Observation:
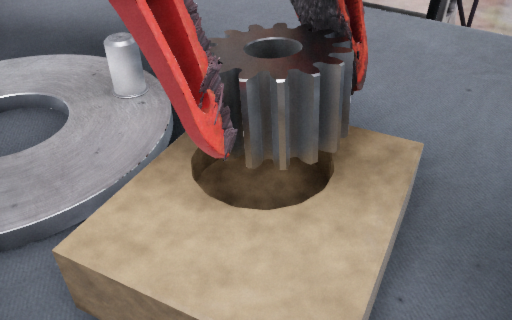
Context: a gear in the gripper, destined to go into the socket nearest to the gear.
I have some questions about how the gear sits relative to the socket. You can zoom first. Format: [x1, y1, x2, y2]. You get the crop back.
[100, 0, 410, 310]
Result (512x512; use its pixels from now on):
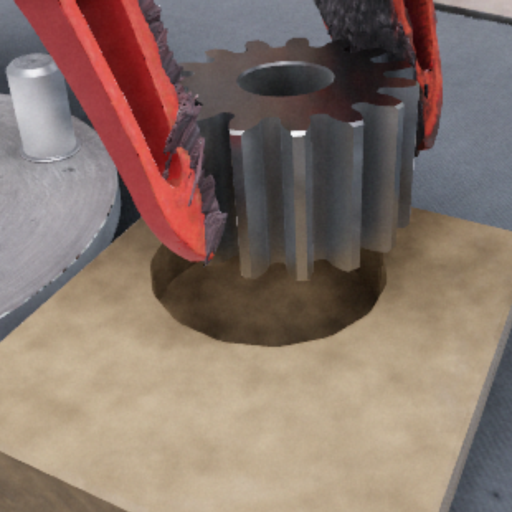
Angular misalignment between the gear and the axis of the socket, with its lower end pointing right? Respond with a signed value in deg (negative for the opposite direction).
3
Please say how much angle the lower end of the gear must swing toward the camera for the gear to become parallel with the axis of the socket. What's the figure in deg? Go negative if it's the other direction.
-3
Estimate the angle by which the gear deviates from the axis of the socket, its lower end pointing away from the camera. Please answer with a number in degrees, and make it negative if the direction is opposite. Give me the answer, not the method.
-3
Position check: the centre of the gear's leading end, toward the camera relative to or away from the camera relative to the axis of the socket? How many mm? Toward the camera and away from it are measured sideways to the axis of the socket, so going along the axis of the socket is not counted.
away, 2.3 mm
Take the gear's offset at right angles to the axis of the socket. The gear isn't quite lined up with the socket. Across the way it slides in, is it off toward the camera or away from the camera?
away
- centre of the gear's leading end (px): [290, 213]
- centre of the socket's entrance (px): [268, 264]
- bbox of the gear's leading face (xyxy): [173, 161, 409, 282]
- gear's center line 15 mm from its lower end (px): [287, 137]
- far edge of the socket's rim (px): [269, 201]
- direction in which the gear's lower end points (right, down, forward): [0.06, 0.82, 0.56]
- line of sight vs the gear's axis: 59°
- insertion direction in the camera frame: [0.01, 0.79, 0.61]
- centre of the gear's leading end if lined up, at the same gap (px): [267, 221]
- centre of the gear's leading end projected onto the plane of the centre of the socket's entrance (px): [289, 257]
